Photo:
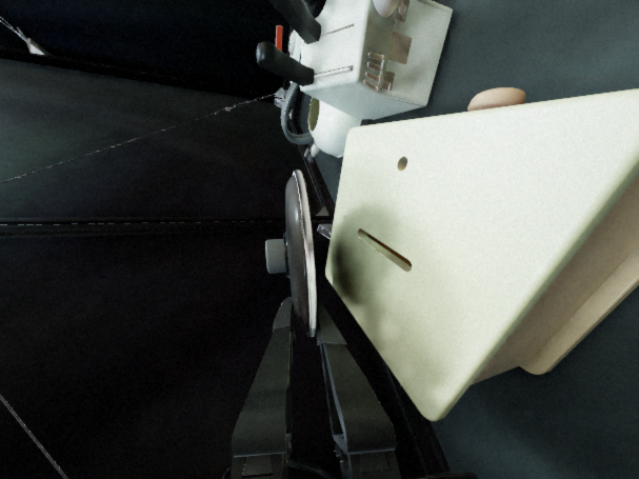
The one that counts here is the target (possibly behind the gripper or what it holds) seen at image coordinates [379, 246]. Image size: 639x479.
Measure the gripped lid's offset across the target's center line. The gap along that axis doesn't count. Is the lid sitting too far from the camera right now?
Yes

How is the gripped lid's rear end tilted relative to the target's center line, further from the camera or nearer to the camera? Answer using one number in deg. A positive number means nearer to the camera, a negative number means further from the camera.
-13.1

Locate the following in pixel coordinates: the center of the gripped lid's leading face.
[306, 253]

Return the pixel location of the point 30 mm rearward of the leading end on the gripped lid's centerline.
[267, 256]

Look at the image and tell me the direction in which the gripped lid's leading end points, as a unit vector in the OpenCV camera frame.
[0.99, -0.08, 0.07]

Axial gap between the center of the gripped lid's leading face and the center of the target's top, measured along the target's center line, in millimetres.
43.3 mm

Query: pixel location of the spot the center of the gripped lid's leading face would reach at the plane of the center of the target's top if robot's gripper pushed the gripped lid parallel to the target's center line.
[354, 249]

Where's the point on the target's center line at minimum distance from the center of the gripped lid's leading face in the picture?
[322, 249]
